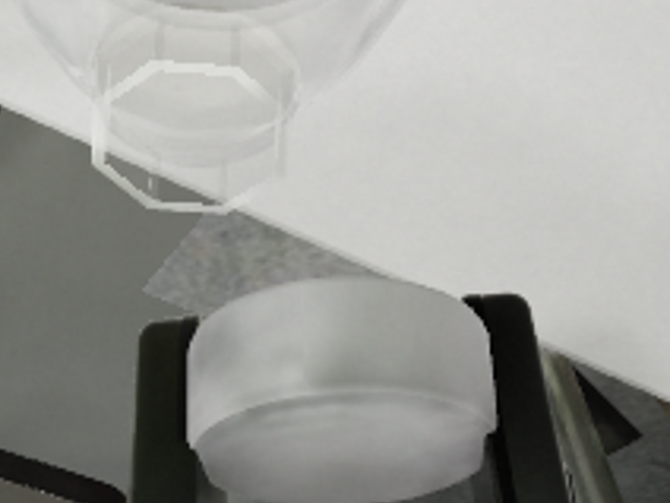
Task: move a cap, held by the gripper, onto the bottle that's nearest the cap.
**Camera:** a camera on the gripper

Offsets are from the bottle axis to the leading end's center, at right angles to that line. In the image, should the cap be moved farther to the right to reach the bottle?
No

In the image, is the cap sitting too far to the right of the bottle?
Yes

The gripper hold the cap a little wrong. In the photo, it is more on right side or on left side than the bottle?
Right side

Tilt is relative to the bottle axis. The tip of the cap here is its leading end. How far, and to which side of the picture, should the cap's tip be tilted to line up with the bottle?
2° to the right

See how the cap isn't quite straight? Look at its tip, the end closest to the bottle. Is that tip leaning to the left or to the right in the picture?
Left

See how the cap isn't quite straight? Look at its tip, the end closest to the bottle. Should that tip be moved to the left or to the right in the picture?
Right

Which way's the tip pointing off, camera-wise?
Toward the camera.

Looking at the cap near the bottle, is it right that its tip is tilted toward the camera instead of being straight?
Yes

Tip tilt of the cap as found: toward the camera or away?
As found, the tip is tilted 12° toward the camera.
